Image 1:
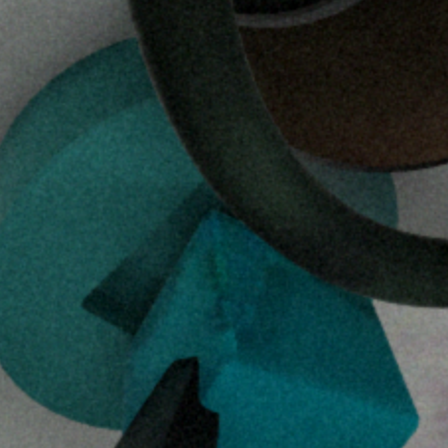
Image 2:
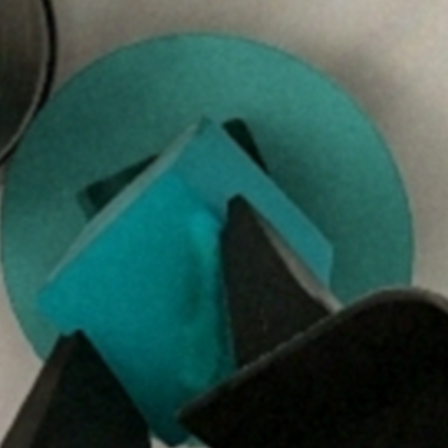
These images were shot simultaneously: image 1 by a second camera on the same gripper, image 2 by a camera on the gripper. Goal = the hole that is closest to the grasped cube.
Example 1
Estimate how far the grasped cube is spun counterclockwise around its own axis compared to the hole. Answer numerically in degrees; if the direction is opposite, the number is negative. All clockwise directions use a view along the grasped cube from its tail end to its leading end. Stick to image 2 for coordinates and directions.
18
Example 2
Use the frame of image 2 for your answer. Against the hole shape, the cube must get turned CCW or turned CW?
CW
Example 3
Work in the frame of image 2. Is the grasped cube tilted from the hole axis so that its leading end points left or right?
right
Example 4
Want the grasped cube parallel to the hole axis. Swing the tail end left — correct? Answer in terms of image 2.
no
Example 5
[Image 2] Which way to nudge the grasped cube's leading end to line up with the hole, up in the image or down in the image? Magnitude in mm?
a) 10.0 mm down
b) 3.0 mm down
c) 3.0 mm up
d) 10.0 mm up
b
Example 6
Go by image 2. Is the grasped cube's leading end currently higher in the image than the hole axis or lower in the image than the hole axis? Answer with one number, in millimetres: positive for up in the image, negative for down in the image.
3.0
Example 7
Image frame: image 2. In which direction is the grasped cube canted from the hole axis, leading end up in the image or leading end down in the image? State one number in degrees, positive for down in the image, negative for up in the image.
-8
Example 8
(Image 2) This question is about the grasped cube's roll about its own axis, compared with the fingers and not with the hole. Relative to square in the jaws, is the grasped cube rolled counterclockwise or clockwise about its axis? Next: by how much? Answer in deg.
6° counterclockwise
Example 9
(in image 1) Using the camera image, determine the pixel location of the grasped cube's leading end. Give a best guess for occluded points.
[242, 310]
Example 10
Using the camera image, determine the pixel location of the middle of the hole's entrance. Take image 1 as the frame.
[213, 279]
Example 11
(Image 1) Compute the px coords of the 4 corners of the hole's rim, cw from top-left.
[72, 302], [224, 161], [335, 259], [205, 377]
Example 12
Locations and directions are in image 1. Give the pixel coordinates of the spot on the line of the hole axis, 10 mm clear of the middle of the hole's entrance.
[226, 309]
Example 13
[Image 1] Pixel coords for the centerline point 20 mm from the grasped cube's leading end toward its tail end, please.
[257, 380]
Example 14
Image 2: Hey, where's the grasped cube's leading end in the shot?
[207, 236]
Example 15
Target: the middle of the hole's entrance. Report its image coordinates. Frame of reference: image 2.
[196, 241]
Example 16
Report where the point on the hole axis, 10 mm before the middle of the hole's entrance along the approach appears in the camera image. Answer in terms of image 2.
[191, 250]
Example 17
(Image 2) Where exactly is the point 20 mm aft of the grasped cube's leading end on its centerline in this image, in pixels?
[186, 270]
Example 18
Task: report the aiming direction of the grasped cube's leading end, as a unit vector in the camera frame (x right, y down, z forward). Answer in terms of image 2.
[0.30, -0.15, 0.94]
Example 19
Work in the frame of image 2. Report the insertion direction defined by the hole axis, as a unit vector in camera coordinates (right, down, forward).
[0.20, -0.01, 0.98]
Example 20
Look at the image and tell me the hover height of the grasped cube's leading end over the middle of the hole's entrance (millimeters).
9.0
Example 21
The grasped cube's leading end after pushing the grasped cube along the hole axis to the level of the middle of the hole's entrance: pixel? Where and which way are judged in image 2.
[211, 228]
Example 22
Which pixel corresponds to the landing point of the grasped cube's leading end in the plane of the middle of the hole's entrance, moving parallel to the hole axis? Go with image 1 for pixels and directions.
[229, 284]
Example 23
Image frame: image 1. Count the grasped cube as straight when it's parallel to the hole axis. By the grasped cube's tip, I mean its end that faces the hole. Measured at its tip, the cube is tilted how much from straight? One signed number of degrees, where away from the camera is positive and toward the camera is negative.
+7°
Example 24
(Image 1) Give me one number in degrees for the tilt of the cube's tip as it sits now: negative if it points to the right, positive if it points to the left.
-8°
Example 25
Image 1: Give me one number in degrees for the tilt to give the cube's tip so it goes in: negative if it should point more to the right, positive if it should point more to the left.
+8°
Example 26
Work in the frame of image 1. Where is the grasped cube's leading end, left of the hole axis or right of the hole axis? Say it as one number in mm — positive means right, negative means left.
2.8
